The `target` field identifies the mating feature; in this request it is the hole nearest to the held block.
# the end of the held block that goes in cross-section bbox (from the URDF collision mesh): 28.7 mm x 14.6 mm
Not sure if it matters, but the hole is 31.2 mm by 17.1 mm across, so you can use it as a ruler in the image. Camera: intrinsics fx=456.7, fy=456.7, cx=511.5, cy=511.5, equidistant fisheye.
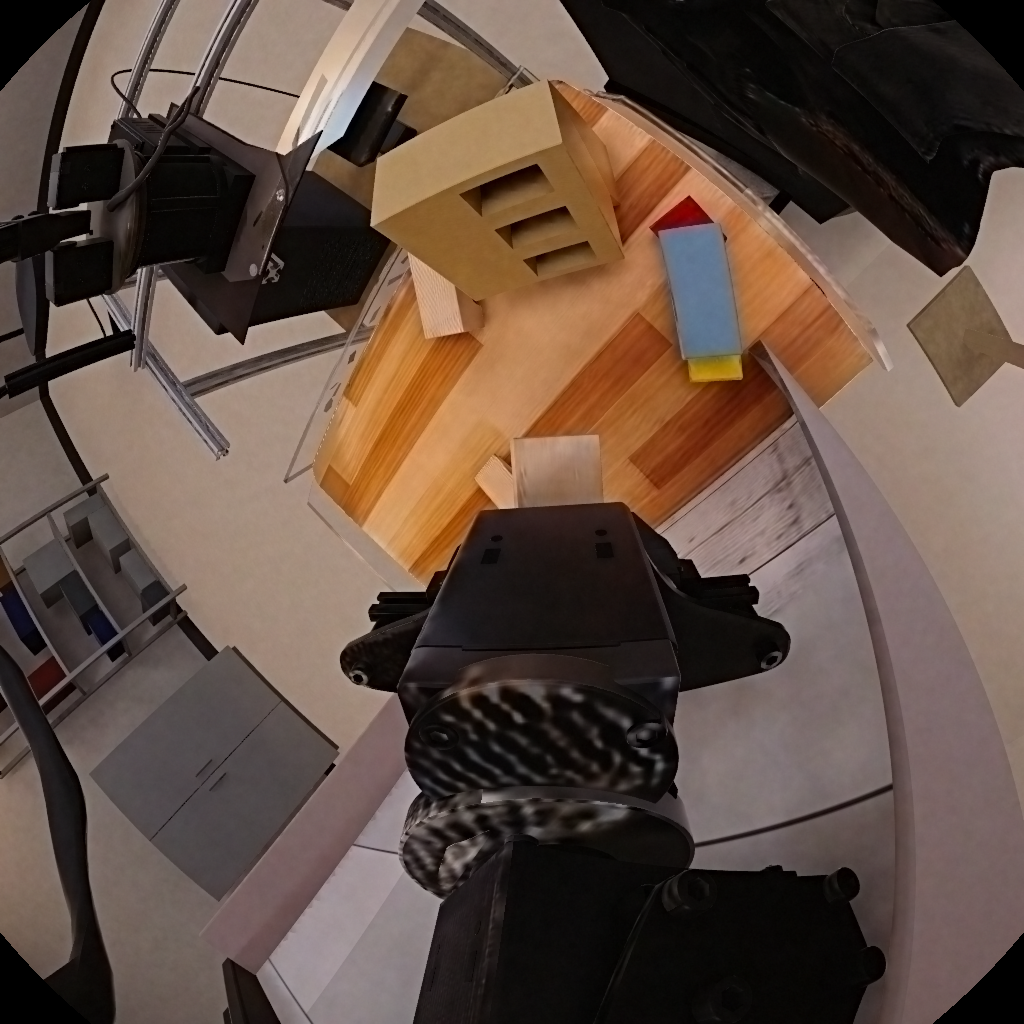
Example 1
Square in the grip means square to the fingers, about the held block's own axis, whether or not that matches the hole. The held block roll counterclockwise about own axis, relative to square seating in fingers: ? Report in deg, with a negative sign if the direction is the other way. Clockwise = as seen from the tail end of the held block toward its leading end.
-12
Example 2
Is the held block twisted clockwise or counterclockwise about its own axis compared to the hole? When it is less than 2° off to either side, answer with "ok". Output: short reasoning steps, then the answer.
Across its leading end, its midline runs from (511,439) to (593,434)
Matched to the hole, that would run from (515,441) to (593,432)
So it's rolled about 31° clockwise
Final answer: Clockwise
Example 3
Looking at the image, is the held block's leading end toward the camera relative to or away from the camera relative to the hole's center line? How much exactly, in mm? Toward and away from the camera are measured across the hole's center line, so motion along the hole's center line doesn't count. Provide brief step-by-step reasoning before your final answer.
Leading end at (553,437), hole at (537,228)
Gap along the axis ≈ 90.4 mm
Pushed straight in, it lands at (529,225)
Its miss has a component of 4.0 px toward the camera
Scale that way ≈ 1.45 px/mm
Offset = 4.0 / 1.45 = 2.8 mm
Final answer: Toward, 2.8 mm
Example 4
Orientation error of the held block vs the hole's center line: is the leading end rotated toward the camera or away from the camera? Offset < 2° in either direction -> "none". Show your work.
If it were straight, the held block would be seen about 78° from end-on
It's seen about 85° from end-on
Its tail end leans 85 - 78 = 7° away from the camera, so its leading end points toward the camera
Final answer: Toward
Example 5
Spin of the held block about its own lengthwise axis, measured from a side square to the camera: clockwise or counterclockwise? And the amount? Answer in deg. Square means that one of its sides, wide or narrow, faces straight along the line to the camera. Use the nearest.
Clockwise, 11°
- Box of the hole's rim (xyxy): [494, 205, 580, 249]
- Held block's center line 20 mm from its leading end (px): (557,495)
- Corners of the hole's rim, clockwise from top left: (494,229), (565,205), (580,228), (512,249)
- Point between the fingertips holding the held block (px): (563,541)
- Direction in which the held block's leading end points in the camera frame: [-0.07, -0.99, -0.07]
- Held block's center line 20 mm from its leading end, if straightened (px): (558,495)
